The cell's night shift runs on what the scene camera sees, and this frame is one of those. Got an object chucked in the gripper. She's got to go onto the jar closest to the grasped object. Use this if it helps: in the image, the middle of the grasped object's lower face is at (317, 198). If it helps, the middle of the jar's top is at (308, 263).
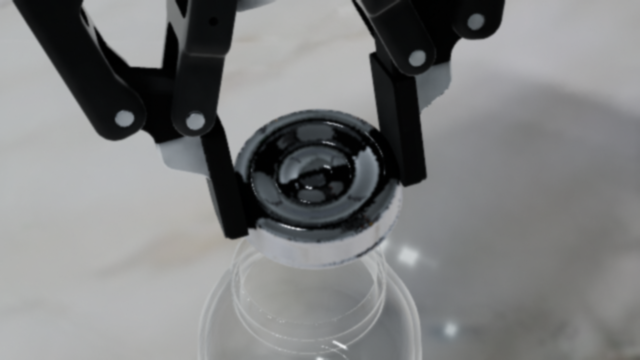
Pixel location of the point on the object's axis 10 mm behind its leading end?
(315, 179)
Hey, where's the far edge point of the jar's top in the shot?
(307, 203)
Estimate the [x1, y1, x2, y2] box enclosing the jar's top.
[233, 203, 385, 328]
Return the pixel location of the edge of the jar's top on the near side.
(308, 329)
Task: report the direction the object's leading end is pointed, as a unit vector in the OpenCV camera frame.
[0.06, 0.60, 0.80]
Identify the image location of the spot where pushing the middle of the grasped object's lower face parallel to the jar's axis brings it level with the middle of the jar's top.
(317, 220)
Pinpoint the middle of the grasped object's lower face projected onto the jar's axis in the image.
(307, 242)
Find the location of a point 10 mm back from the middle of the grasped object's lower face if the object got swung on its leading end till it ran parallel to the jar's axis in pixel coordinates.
(317, 177)
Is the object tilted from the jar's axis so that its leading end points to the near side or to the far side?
Far side
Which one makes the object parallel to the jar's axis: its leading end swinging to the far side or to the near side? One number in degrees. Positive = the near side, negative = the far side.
+3
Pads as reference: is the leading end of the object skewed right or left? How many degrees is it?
1 deg right
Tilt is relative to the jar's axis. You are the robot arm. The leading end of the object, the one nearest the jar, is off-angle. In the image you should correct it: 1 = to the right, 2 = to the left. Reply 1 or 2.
2
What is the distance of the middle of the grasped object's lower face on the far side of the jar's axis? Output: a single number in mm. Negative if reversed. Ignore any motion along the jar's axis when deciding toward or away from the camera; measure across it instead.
+17.0
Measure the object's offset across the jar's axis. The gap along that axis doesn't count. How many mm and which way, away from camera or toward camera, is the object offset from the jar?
17.0 mm away from the camera.
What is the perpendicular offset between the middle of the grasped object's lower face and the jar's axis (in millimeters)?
17.2
